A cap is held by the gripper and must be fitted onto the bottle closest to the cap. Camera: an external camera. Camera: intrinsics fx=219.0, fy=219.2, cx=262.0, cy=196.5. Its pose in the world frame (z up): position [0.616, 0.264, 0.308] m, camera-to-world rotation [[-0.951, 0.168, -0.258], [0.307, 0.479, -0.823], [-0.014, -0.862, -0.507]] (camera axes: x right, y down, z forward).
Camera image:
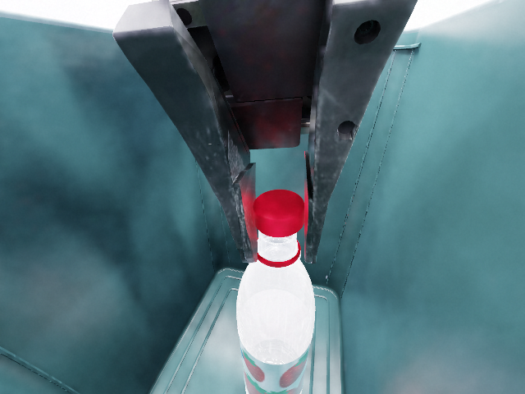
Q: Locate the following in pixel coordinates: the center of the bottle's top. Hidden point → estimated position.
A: x=277, y=231
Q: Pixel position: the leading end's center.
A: x=279, y=219
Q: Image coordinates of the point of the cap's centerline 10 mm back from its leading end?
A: x=278, y=207
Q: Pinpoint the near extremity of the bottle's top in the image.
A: x=277, y=244
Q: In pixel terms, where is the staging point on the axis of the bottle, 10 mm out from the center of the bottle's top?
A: x=277, y=218
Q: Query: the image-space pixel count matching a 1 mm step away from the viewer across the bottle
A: 1.0
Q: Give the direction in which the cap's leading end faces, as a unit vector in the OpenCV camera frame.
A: [0.08, 0.81, 0.59]
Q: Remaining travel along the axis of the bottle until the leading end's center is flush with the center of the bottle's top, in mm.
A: 7.7 mm
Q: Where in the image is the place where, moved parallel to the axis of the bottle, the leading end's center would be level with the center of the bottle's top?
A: x=278, y=229
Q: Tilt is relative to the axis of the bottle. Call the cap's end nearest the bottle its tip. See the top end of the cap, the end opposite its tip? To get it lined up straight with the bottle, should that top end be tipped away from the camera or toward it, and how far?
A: Away from the camera, 6 degrees.
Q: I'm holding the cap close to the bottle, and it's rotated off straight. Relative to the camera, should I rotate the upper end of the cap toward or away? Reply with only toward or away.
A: away
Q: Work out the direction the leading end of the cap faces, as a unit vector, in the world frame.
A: [-0.10, -0.07, -0.99]
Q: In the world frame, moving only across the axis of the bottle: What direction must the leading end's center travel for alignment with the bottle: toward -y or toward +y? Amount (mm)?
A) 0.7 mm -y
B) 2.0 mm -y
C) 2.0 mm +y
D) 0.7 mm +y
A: C
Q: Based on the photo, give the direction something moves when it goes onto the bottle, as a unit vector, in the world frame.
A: [0.00, 0.00, -1.00]
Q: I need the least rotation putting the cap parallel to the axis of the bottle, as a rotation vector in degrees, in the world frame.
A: [4, -6, 0]
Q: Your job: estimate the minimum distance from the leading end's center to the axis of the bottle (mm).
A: 2.7 mm
